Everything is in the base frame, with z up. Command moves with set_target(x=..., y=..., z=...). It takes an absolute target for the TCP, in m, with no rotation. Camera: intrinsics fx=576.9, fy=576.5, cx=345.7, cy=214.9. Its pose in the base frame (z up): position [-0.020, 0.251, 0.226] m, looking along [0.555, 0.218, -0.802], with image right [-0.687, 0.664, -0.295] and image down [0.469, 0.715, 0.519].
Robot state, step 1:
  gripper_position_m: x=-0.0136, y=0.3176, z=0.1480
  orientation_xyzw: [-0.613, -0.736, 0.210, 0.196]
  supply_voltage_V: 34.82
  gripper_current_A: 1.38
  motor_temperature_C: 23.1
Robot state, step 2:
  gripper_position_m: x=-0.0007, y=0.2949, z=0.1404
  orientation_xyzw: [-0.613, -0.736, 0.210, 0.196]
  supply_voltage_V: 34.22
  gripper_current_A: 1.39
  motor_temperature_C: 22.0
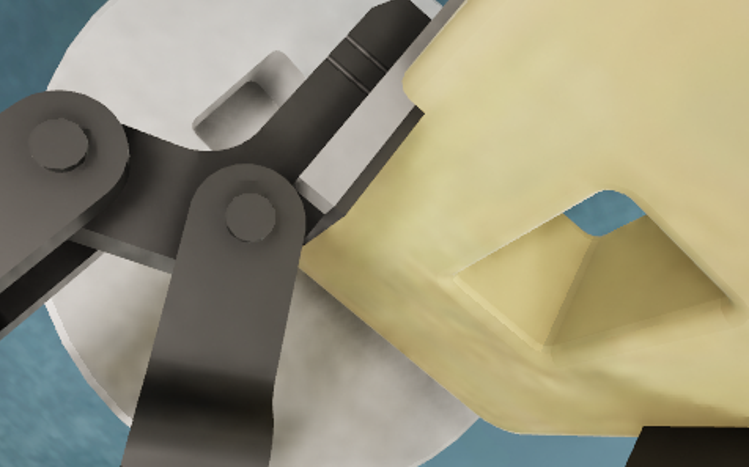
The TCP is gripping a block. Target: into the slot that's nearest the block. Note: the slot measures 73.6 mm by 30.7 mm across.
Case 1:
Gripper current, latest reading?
1.39 A
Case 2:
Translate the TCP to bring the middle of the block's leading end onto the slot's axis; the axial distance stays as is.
set_target(x=-0.0036, y=0.2688, z=0.1355)
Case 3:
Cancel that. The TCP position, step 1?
x=-0.0136, y=0.3176, z=0.1480
